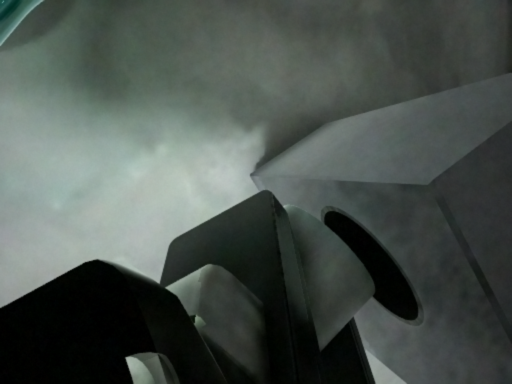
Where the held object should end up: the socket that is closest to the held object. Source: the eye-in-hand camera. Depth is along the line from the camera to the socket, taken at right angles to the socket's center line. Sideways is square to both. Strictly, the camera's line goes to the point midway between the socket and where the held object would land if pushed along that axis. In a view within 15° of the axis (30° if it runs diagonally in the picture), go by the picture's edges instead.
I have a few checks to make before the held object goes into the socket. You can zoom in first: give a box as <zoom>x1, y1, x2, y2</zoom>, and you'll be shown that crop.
<zoom>232, 104, 512, 384</zoom>
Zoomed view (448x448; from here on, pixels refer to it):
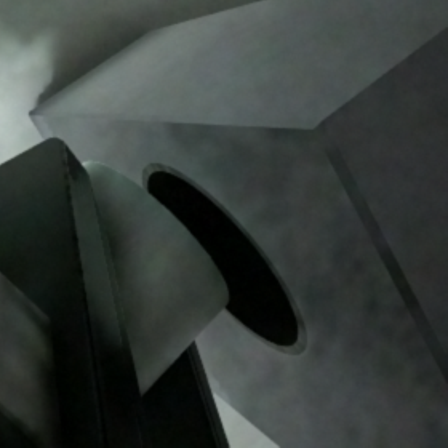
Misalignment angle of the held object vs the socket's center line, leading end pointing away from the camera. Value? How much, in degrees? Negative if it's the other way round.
0
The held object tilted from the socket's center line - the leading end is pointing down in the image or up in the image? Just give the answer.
Up
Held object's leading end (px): (151, 232)
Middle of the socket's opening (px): (215, 257)
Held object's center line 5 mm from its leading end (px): (121, 262)
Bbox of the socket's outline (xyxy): [147, 171, 298, 346]
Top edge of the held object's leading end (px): (82, 165)
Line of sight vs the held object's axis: 75°
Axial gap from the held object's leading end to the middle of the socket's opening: 4.3 mm
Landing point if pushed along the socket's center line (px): (179, 211)
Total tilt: 8°
